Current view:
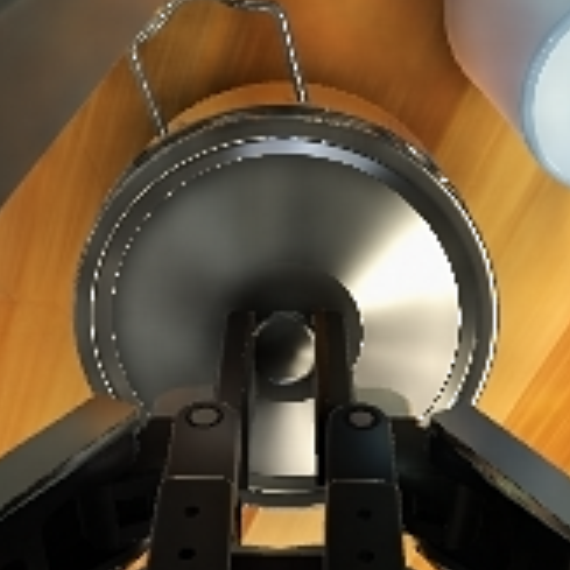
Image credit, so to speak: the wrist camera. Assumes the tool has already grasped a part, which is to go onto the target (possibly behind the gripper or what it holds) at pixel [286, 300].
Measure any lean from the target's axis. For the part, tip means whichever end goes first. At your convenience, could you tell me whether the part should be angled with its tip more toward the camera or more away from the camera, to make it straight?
Toward
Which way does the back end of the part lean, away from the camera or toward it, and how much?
Toward the camera, 10 degrees.
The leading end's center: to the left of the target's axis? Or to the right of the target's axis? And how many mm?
0.5 mm right
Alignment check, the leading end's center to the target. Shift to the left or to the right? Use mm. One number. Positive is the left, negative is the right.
0.5
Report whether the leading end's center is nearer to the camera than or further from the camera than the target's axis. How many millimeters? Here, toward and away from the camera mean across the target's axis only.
0.3 mm further
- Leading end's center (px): [287, 327]
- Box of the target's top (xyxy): [85, 105, 484, 451]
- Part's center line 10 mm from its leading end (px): [286, 345]
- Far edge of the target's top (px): [280, 451]
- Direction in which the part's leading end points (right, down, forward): [-0.01, -0.44, 0.90]
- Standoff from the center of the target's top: 12.0 mm
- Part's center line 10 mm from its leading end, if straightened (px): [286, 351]
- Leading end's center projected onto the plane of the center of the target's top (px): [288, 301]
